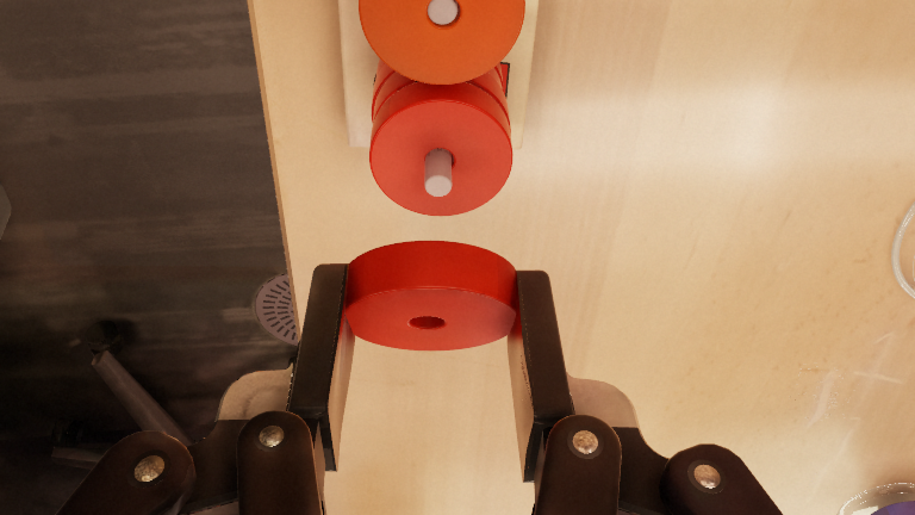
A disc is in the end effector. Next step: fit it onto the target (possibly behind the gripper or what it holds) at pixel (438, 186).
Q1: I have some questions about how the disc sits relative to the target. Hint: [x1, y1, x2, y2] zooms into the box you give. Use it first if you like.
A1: [320, 90, 590, 360]
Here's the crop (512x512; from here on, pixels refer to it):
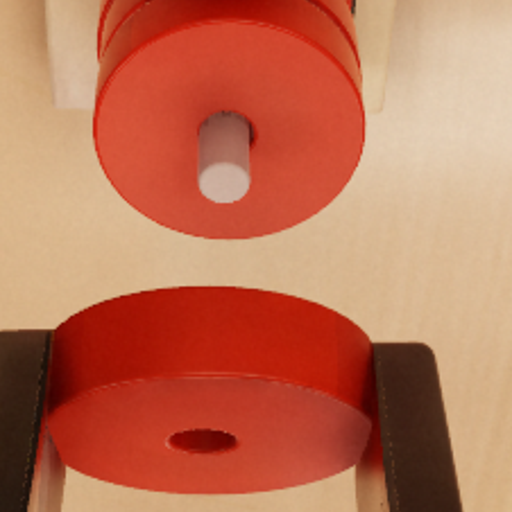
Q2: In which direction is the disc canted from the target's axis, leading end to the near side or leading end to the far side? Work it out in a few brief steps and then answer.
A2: If it were straight, the disc would be seen about 44° from end-on
It's seen about 66° from end-on
Its tail end leans 66 - 44 = 22° to the far side, so its leading end points to the near side
So: Near side
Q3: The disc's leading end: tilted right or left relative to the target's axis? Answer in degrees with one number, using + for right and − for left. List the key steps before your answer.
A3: Leading end at (210, 357)
10 mm back along its center line: (209, 440)
If it were straight, that would be at (210, 422)
The difference has a component of 1.2 px left
At about 9.25 px/mm, that's 1.2 / 9.25 = 0.1 mm
Its tail end leans asin(0.1 / 10) = 1° that way, so its leading end points right
So: +1
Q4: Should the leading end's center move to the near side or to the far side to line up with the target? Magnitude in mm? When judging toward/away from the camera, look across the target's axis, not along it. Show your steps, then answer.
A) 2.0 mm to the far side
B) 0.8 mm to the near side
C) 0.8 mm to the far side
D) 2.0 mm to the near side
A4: Leading end at (210, 357), target at (223, 184)
Gap along the axis ≈ 34.4 mm
Pushed straight on, it lands at (209, 171)
Its miss has a component of 12.4 px to the near side
Scale that way ≈ 6.13 px/mm
Offset = 12.4 / 6.13 = 2.0 mm
So: A
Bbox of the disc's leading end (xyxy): [43, 283, 375, 417]
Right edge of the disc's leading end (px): (374, 357)
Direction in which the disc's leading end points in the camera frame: [-0.01, -0.90, 0.43]
